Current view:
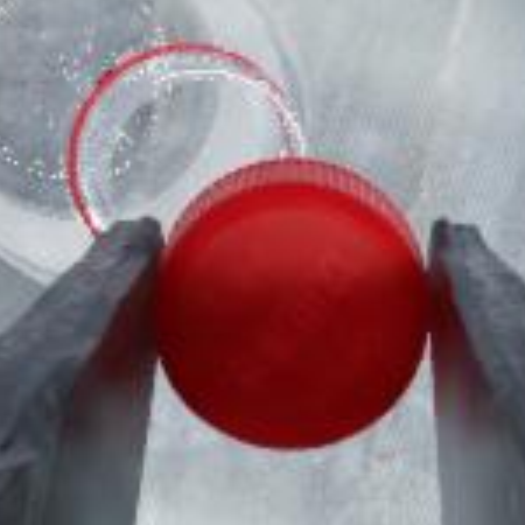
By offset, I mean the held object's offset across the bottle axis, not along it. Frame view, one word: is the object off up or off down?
down

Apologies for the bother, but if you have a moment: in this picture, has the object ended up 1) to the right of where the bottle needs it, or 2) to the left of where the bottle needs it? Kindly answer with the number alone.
1

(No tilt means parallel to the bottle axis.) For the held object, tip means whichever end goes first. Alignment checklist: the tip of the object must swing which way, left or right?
left

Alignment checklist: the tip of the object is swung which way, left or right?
right

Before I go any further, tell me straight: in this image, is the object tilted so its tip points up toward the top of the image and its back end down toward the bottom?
Yes
